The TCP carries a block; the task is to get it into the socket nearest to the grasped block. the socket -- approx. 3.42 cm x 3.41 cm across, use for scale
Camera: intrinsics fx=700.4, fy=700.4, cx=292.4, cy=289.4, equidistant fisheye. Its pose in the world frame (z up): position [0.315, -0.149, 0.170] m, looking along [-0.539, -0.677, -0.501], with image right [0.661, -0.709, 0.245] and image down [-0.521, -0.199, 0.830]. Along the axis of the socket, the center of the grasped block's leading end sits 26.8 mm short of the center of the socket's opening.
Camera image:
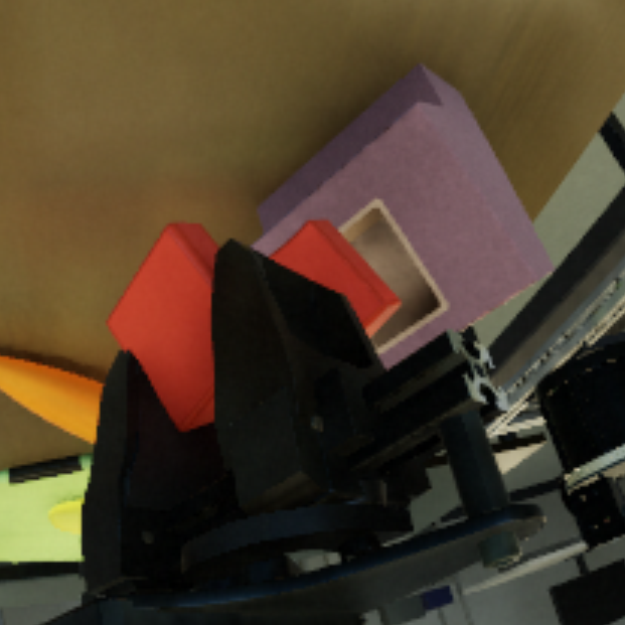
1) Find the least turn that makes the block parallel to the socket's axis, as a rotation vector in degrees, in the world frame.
[3, 0, 0]
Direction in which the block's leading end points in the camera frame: [0.57, -0.10, 0.81]
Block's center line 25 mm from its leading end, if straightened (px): (276, 317)
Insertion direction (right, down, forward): [0.55, -0.16, 0.82]

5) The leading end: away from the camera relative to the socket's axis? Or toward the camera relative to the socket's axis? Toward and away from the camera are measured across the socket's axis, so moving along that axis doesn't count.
Toward
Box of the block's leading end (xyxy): [265, 216, 405, 378]
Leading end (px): (331, 298)

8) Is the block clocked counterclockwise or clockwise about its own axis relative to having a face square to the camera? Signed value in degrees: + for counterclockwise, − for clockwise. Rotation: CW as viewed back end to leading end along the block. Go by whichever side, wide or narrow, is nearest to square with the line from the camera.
33

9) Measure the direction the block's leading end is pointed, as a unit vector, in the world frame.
[-0.01, -0.94, -0.35]

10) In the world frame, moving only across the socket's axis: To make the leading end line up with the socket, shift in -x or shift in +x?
-x

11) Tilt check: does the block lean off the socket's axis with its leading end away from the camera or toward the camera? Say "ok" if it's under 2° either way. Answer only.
ok
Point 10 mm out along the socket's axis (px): (350, 291)

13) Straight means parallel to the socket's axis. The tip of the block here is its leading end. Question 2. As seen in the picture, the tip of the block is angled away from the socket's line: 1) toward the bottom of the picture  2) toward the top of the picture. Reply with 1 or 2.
1

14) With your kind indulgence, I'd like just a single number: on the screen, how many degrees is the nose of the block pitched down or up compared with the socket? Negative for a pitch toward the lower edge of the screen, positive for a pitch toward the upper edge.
-3°
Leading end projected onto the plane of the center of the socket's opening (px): (377, 283)

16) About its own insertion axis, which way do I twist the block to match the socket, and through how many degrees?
Clockwise, through 12 degrees.
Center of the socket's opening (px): (366, 286)
